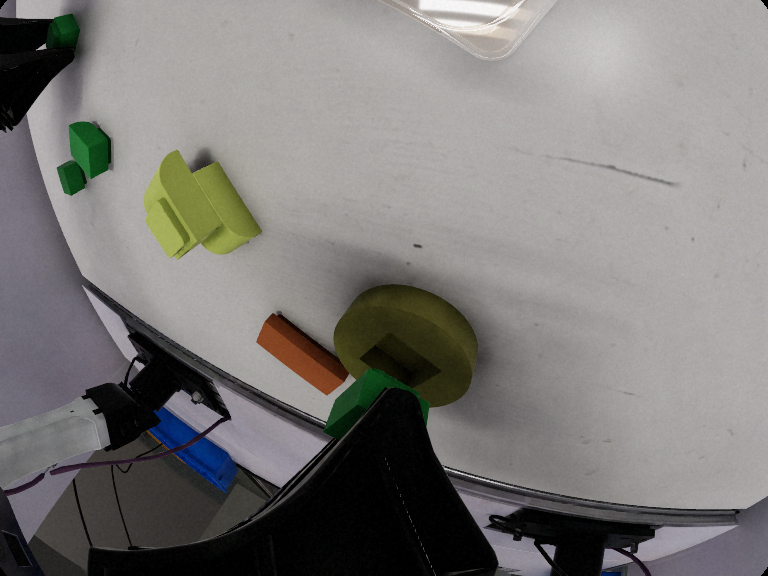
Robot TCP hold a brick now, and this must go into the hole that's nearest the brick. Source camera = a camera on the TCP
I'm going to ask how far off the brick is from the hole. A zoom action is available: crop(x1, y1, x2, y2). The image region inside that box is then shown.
crop(330, 280, 480, 430)
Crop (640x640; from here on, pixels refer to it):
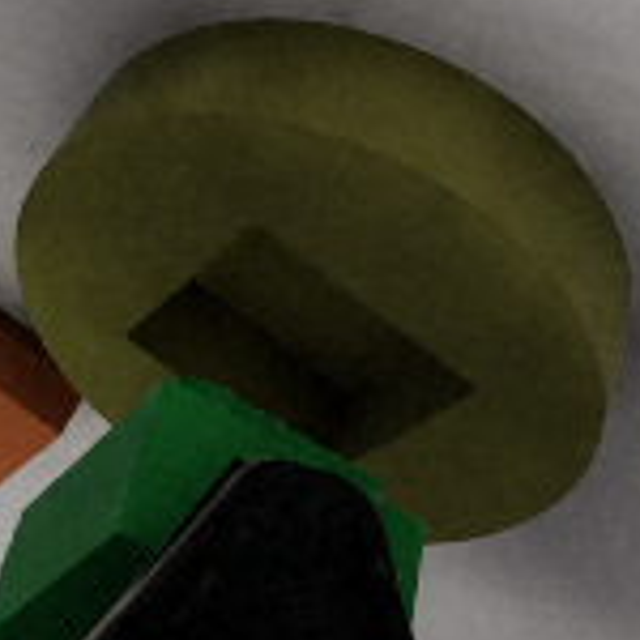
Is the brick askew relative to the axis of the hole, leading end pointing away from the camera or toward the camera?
Away
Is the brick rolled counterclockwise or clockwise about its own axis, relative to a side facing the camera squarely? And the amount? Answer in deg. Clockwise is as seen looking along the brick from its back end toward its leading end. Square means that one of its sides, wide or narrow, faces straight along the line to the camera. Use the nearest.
Clockwise, 24°
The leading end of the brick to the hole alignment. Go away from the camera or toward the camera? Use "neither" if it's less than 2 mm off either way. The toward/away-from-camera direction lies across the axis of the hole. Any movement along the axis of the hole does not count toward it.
Away
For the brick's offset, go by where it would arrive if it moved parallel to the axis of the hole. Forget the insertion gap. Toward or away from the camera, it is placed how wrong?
Too much toward the camera
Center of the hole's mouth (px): [292, 363]
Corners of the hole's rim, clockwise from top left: [123, 336], [255, 221], [479, 389], [323, 479]
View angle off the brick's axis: 53°
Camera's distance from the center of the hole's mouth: 16.9 cm
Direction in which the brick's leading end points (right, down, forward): [0.19, -0.54, 0.82]
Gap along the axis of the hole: 22.1 mm
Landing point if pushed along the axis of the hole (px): [295, 338]
